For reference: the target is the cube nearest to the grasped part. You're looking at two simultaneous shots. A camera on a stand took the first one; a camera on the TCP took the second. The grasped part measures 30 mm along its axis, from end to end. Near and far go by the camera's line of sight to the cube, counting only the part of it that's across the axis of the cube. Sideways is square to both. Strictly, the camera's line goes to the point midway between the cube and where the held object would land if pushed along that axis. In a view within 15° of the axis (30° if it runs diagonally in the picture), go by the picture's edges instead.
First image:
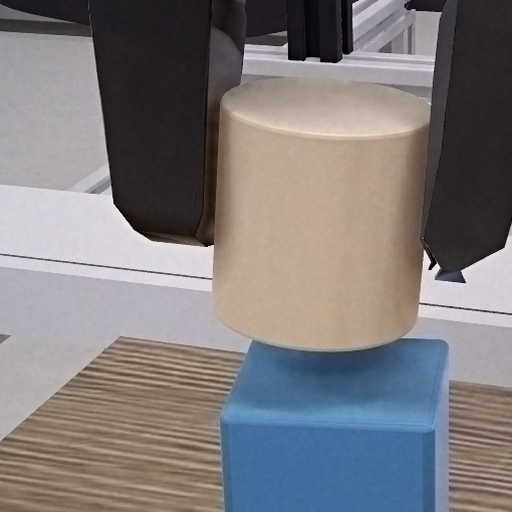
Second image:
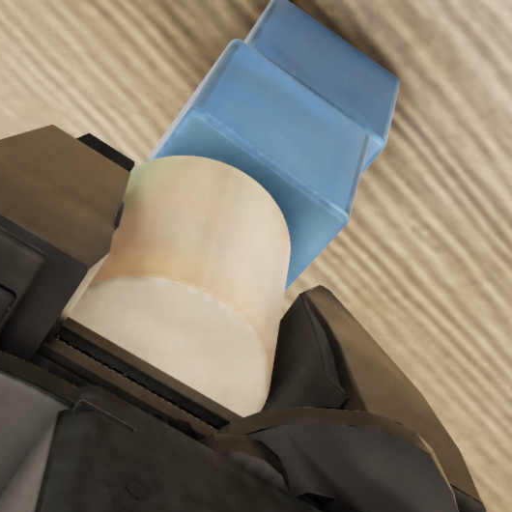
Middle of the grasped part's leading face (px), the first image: (314, 311)
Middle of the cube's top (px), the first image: (338, 374)
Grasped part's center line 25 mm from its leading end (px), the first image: (326, 138)
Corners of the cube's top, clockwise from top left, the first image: (253, 330), (450, 336), (434, 425), (214, 416)
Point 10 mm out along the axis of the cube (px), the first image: (336, 309)
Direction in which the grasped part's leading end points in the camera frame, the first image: [-0.06, 0.93, 0.37]
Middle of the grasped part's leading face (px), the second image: (192, 240)
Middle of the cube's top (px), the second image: (221, 226)
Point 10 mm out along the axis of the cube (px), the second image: (206, 260)
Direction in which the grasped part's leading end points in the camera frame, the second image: [0.13, -0.57, 0.81]
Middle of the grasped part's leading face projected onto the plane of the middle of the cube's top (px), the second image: (207, 210)
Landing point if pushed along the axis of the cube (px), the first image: (316, 370)

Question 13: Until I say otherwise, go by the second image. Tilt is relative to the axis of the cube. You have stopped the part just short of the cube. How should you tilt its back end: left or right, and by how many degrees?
Left, 5°

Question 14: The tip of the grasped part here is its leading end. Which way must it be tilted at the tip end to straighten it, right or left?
right

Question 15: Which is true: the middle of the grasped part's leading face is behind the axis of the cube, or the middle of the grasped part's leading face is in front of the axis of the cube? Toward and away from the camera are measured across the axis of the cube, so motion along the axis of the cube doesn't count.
In front
